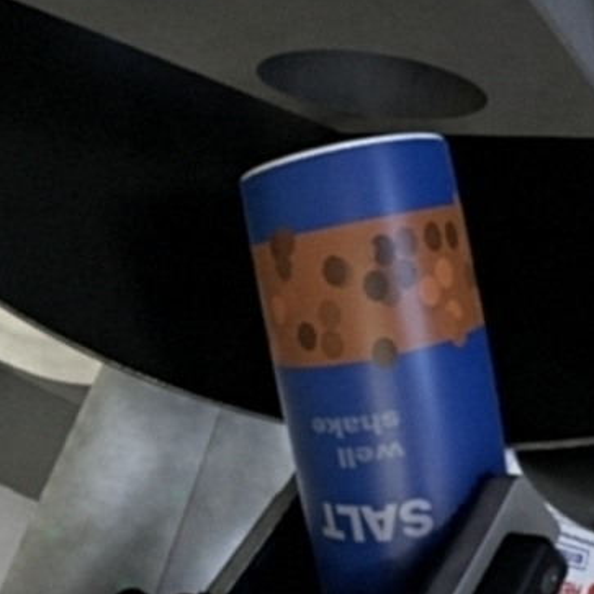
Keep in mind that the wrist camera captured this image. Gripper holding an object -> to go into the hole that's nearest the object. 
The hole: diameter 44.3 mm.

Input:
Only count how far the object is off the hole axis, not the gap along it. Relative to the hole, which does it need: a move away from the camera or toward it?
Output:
away
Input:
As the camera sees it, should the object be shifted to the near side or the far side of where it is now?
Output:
the far side
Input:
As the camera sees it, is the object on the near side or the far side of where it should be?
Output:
the near side
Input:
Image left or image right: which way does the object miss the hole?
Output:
Image left
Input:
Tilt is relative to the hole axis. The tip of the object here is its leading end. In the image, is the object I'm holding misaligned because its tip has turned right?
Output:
No
